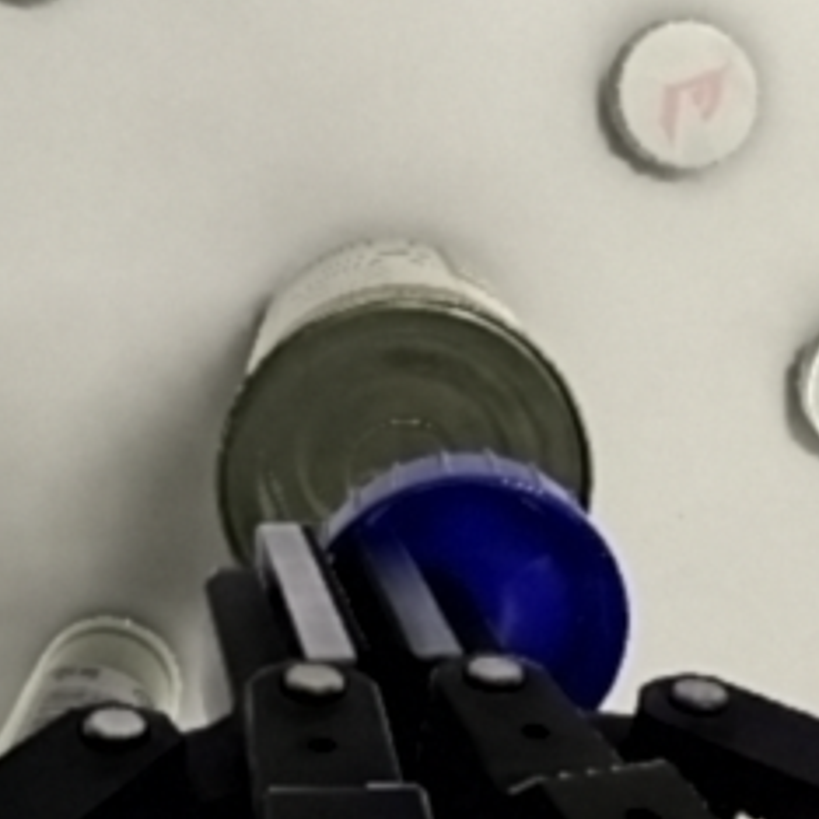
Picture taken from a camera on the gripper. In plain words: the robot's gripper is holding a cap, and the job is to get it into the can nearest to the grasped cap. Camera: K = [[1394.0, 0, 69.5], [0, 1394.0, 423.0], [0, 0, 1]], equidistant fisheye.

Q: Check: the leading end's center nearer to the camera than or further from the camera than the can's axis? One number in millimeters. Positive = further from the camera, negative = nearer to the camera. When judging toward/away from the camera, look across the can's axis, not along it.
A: -14
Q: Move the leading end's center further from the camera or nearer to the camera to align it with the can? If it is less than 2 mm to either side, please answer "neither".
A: further
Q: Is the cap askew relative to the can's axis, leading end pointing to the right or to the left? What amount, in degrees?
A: 0 degrees
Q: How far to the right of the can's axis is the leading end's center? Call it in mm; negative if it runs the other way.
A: 5
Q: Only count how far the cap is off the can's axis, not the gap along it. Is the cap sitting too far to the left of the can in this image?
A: No
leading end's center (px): [456, 596]
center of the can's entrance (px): [405, 485]
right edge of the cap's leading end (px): [609, 568]
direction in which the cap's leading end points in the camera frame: [0.18, -0.29, 0.94]
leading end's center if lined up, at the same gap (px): [433, 701]
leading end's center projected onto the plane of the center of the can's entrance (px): [418, 413]
